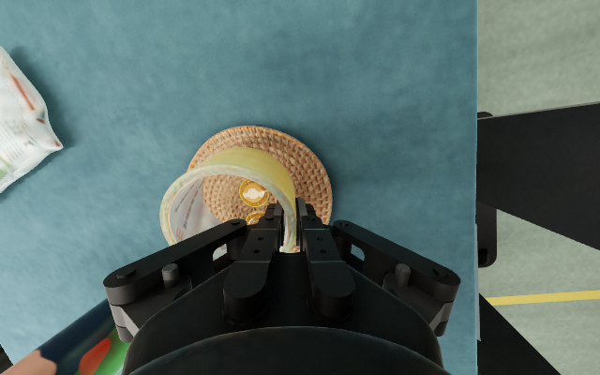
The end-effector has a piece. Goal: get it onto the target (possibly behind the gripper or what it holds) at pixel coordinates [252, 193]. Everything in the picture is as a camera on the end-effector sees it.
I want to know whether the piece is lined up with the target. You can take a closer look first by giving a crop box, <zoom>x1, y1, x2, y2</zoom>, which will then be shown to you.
<zoom>180, 100, 330, 250</zoom>
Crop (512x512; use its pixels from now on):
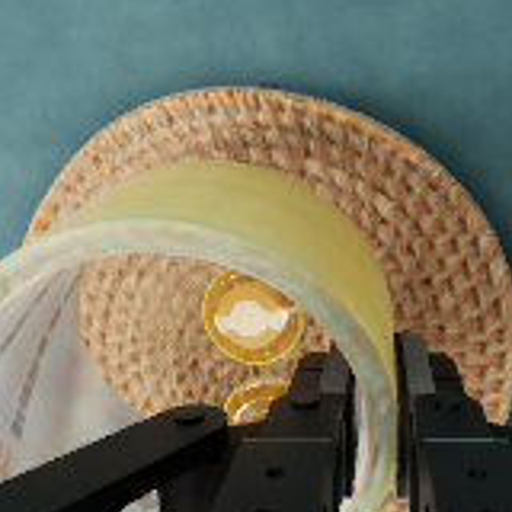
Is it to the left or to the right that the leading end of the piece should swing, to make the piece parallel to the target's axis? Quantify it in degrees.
10.1 degrees right
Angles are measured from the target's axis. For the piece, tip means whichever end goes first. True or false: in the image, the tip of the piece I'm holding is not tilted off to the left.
False
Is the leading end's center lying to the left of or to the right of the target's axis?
left
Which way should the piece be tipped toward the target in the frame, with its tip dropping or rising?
dropping
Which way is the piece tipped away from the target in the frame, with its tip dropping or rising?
rising
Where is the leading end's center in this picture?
[227, 325]
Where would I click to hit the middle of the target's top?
[248, 317]
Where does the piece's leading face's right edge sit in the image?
[392, 318]
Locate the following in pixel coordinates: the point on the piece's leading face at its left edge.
[58, 331]
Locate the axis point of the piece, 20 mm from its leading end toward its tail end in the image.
[210, 360]
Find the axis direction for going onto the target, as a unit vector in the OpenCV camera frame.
[0.13, -0.24, 0.96]
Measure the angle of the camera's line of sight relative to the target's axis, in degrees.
26.1
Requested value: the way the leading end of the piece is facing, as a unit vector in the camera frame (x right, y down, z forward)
[-0.05, -0.39, 0.92]
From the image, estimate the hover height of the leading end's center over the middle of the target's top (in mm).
10.7
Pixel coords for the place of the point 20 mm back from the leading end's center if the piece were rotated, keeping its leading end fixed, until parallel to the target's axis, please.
[194, 348]
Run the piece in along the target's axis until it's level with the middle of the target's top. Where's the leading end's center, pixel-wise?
[242, 315]
